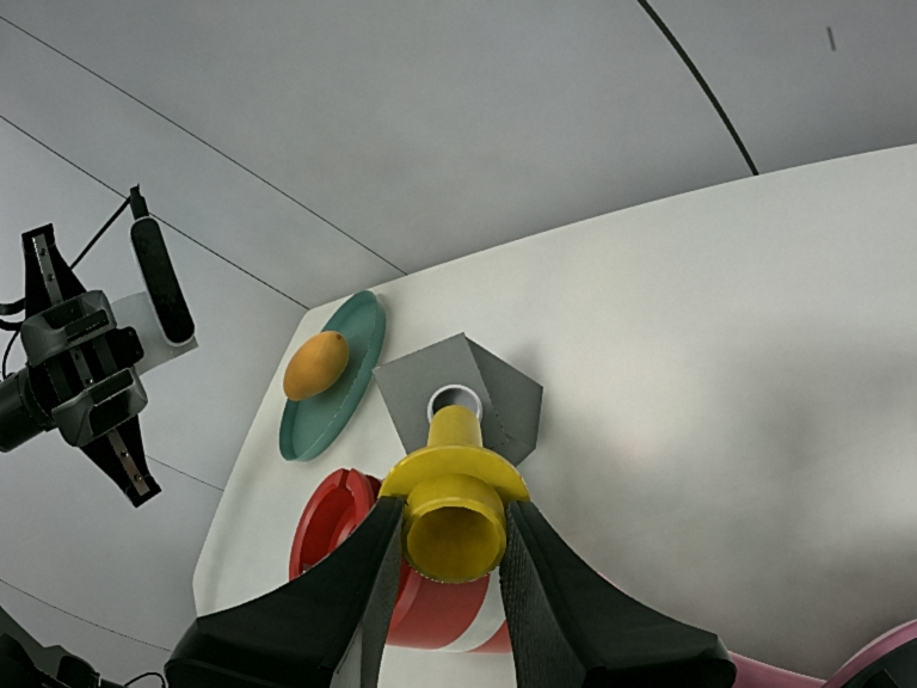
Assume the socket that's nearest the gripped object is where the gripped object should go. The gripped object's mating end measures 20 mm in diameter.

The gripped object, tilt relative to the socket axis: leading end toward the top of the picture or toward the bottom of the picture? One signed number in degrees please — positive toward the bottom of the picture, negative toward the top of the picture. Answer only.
-12.7

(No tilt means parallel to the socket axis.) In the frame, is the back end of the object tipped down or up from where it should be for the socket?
down

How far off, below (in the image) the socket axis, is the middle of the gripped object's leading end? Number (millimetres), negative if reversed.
4

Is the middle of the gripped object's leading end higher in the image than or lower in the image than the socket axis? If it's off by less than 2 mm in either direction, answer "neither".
Lower
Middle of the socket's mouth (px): [454, 412]
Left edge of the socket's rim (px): [430, 411]
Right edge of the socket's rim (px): [479, 411]
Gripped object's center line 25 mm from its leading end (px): [454, 454]
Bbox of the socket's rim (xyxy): [430, 387, 479, 436]
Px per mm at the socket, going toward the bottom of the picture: 2.3
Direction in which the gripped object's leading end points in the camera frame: [0.00, -0.19, 0.98]
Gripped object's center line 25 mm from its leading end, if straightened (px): [454, 439]
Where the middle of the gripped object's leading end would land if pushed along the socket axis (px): [455, 421]
